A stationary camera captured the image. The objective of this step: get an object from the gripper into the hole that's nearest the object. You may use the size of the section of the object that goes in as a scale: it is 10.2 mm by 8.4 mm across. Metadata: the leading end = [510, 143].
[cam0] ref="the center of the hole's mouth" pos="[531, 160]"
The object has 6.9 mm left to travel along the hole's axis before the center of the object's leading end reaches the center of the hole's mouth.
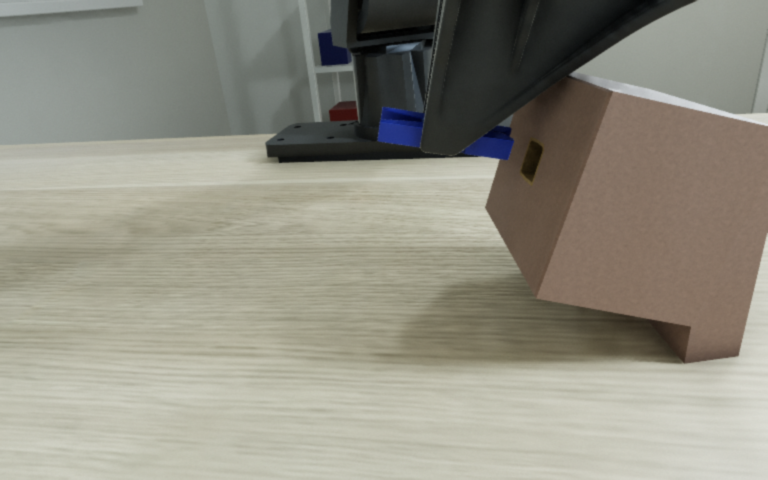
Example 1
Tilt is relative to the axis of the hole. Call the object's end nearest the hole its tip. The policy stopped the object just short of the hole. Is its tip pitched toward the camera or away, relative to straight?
Its tip is pitched toward the camera.
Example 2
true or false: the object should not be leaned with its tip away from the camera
false
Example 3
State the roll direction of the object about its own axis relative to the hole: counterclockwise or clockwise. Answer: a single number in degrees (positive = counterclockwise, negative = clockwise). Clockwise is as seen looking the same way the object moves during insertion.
-18
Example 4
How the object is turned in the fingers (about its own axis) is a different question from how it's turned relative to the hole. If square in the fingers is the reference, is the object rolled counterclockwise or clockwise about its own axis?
clockwise
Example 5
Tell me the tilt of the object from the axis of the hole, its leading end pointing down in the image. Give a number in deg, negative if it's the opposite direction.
-3
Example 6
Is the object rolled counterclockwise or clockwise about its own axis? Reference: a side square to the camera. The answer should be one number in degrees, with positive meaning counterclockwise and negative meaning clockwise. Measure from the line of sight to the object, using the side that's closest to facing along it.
-29
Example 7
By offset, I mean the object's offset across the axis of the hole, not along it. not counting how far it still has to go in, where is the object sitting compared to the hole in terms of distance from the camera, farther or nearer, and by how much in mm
farther, 5.3 mm
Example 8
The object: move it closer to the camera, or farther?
Closer
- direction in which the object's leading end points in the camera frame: [0.99, 0.15, 0.01]
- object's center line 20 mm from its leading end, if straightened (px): [453, 132]
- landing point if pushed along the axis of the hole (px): [529, 148]
